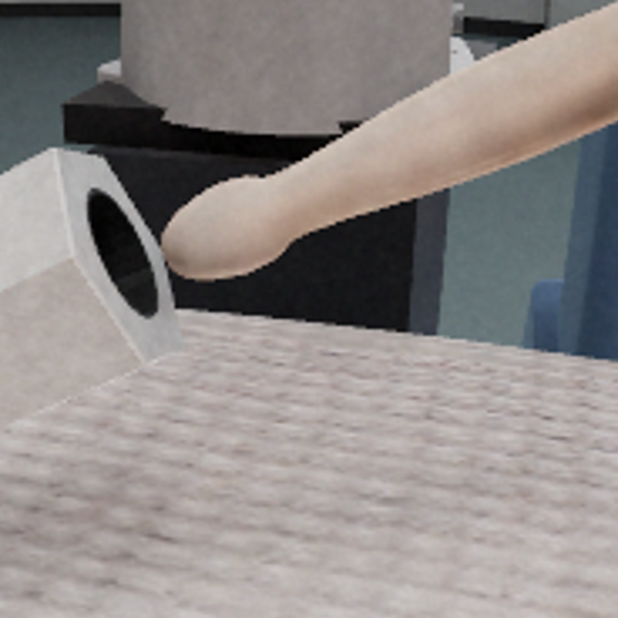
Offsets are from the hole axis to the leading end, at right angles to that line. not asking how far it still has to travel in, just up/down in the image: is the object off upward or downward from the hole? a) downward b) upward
a
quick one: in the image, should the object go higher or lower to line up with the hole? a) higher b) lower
a
